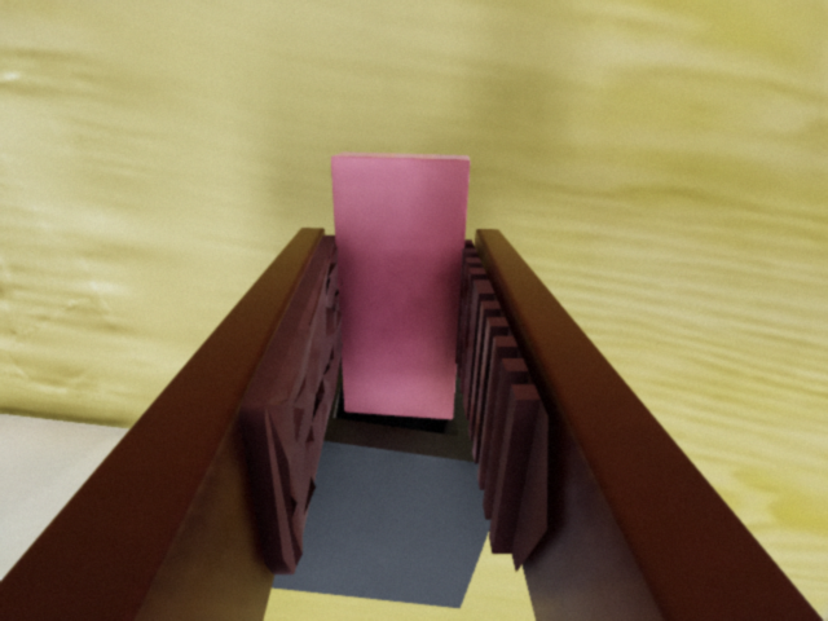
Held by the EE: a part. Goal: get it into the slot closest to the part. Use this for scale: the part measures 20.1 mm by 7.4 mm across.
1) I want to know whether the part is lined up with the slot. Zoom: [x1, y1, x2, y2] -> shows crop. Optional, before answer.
[200, 140, 670, 610]
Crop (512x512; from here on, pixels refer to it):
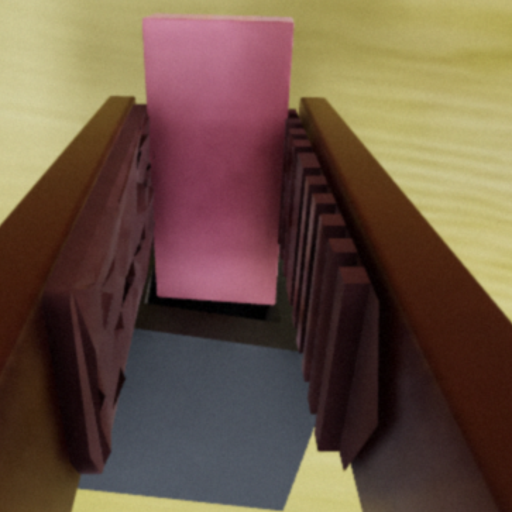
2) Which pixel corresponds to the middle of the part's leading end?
[217, 288]
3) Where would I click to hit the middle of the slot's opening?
[214, 292]
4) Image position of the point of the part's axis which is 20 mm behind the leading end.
[218, 184]
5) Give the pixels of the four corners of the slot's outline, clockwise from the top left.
[153, 264], [274, 283], [281, 323], [144, 303]
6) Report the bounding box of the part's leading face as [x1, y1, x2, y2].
[156, 272, 275, 306]
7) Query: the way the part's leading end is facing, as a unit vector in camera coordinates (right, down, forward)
[-0.02, 0.91, 0.41]
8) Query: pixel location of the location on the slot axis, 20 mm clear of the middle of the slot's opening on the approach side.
[234, 198]
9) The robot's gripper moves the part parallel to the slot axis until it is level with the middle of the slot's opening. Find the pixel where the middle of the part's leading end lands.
[213, 308]
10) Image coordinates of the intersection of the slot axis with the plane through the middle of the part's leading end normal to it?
[218, 273]
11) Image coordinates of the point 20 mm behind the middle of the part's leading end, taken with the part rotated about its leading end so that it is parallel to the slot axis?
[240, 186]
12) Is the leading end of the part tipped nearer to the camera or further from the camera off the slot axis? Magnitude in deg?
Further, 1°
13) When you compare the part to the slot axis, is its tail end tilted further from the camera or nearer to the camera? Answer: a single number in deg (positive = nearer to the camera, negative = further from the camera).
1
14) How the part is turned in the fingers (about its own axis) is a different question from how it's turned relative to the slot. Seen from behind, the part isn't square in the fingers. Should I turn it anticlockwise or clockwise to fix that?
anticlockwise
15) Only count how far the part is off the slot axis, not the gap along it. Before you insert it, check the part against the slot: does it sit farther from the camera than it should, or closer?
Closer
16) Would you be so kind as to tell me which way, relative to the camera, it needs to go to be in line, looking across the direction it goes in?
Away from the camera
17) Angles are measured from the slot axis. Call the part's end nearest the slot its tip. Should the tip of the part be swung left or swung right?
It should be swung left.
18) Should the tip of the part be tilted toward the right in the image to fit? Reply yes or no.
no
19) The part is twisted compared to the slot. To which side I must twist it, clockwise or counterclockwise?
Counterclockwise
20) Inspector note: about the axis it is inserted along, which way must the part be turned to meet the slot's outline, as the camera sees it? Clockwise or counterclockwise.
counterclockwise
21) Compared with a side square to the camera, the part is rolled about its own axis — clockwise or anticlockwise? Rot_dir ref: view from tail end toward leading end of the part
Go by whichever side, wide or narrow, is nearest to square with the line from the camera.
Clockwise
